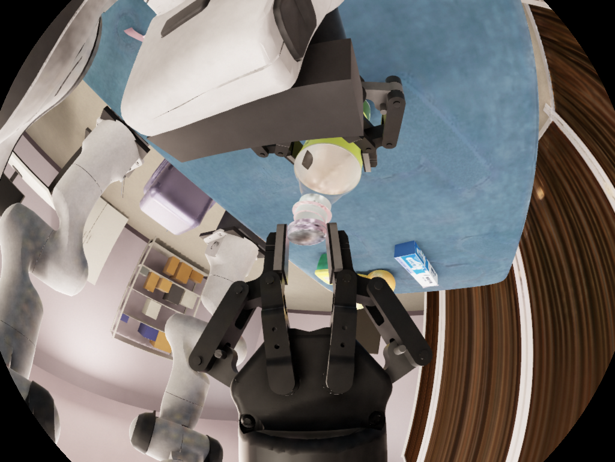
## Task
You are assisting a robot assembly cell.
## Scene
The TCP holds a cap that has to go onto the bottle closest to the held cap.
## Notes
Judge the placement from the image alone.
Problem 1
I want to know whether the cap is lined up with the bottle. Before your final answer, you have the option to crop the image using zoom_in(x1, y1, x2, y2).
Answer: zoom_in(260, 180, 360, 280)
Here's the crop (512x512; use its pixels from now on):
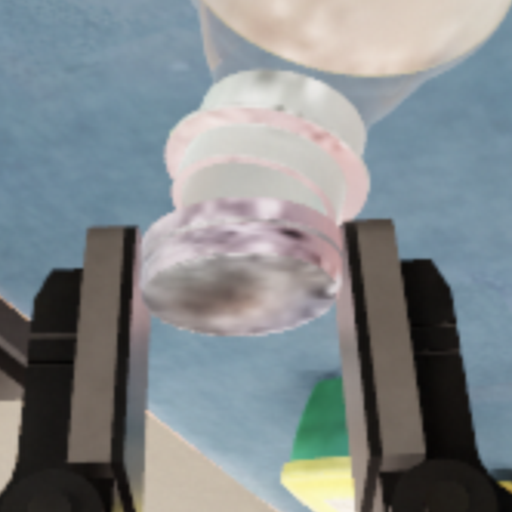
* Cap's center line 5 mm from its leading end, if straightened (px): (234, 276)
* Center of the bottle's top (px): (252, 210)
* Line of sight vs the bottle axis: 55.8°
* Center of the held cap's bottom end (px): (242, 246)
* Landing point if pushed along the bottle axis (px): (255, 195)
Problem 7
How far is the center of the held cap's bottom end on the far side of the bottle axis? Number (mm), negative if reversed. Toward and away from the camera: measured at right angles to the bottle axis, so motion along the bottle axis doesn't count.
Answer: -4
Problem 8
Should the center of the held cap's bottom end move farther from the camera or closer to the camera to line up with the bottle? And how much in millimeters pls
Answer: Farther, 4 mm
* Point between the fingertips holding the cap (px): (242, 299)
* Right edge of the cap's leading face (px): (341, 249)
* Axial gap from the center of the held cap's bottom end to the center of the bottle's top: 9 mm
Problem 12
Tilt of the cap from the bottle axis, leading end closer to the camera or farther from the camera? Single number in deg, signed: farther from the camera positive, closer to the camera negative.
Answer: -3.5
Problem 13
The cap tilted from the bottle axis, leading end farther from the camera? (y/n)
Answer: No
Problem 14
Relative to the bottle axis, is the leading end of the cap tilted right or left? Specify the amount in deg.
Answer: Left, 14.8°
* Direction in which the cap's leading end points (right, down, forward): [-0.03, -0.89, 0.45]
